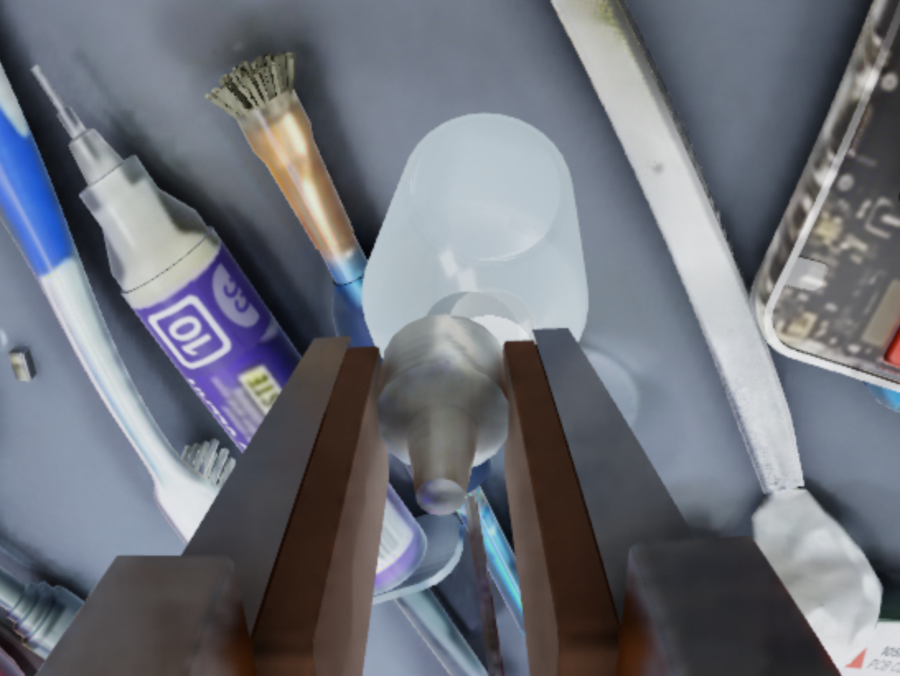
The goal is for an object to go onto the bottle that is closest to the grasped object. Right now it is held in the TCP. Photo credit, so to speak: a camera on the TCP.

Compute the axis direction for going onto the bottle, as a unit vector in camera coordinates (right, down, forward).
[0.11, -0.60, 0.79]

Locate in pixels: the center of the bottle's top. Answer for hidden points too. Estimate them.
[489, 354]

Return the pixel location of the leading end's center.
[444, 369]

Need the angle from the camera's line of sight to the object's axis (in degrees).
32.8°

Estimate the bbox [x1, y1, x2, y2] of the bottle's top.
[444, 315, 534, 392]

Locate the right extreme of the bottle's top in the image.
[534, 359]

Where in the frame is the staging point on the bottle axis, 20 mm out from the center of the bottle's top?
[482, 477]

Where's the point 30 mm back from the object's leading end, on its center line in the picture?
[437, 587]

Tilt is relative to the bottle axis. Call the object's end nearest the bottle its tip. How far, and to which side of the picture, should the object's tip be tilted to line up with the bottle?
3.5° to the right

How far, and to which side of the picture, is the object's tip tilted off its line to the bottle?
3.5° to the left

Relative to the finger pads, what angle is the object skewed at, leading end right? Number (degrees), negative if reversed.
1.2

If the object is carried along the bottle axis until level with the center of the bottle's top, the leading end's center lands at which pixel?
[446, 352]

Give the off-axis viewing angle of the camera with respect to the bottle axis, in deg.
32.1°

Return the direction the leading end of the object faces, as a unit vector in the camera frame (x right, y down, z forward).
[0.05, -0.59, 0.80]
